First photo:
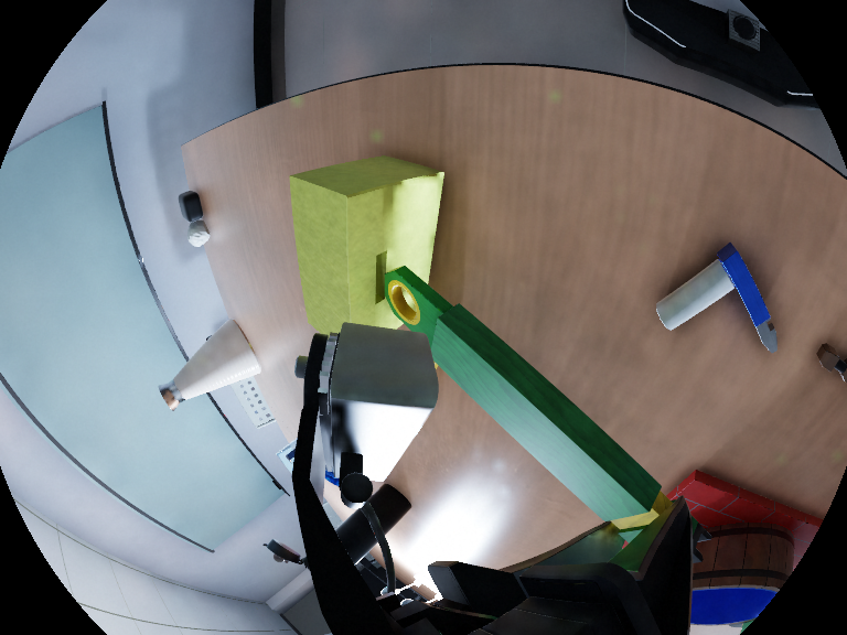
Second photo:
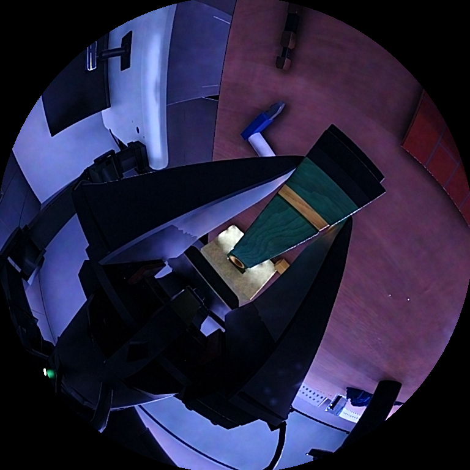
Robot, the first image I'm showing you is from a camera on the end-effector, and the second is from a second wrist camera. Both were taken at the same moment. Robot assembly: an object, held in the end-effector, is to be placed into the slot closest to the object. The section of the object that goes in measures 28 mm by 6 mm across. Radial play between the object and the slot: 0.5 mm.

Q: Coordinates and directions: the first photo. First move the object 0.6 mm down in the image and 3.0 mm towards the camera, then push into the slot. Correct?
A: No. That move goes the wrong way. Swing the object's tail end 10 degrees up in the image, pivoting on its leading end. Roll it 8 degrees clockwise, as seen from its tail end. Move the object 0.6 mm down in the image and 3.0 mm away from the camera. Then slide it straight in.
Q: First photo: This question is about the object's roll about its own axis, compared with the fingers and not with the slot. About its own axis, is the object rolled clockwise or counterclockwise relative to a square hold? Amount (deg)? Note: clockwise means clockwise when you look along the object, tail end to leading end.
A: 9 degrees counterclockwise
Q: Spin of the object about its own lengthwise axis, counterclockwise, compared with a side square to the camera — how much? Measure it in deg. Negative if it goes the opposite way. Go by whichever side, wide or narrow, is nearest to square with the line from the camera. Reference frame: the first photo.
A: -32
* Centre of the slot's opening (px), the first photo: (380, 278)
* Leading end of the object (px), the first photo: (389, 282)
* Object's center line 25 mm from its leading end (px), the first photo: (425, 315)
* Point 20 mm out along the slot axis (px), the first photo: (412, 297)
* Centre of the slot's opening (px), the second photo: (236, 264)
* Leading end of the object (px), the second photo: (235, 262)
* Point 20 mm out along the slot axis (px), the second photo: (240, 259)
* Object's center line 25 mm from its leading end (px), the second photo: (240, 258)
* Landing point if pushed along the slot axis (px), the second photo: (234, 264)
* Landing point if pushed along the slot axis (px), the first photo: (378, 275)
